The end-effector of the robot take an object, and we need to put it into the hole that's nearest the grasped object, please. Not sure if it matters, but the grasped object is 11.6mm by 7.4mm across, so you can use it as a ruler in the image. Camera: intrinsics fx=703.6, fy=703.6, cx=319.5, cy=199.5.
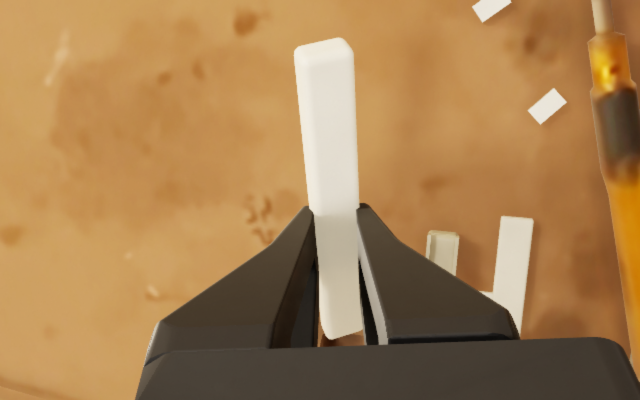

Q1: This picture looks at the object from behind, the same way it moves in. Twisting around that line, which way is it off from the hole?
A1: Counterclockwise.
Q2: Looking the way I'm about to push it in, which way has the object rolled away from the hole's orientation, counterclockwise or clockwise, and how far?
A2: Counterclockwise, 29°.
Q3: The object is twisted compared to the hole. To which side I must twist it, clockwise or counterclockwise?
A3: Clockwise
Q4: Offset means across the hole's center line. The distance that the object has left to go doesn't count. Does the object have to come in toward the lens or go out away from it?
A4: out
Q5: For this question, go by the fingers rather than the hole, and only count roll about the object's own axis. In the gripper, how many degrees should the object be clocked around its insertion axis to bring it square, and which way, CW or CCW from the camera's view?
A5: 18° CW
